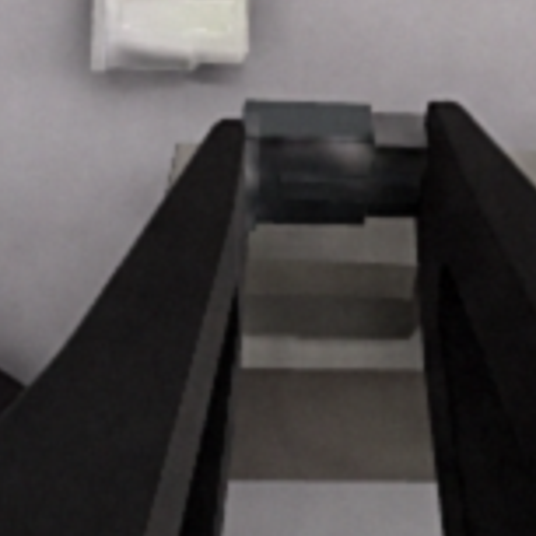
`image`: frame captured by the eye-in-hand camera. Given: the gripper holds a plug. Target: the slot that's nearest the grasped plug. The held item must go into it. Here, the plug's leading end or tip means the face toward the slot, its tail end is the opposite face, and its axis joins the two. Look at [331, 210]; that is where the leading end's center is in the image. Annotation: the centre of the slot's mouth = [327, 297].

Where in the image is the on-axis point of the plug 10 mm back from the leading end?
[338, 137]
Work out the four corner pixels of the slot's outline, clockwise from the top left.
[236, 259], [417, 262], [425, 339], [227, 337]
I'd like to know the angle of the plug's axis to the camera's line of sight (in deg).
45 degrees
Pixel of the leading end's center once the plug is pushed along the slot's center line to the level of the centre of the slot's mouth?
[326, 294]
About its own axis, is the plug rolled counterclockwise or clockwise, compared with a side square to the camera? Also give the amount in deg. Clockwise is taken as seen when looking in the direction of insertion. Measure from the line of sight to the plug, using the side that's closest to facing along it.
Counterclockwise, 5 degrees
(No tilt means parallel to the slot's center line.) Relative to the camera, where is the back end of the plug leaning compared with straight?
Away from the camera
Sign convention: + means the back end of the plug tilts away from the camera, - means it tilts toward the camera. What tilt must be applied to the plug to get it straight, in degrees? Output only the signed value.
-7
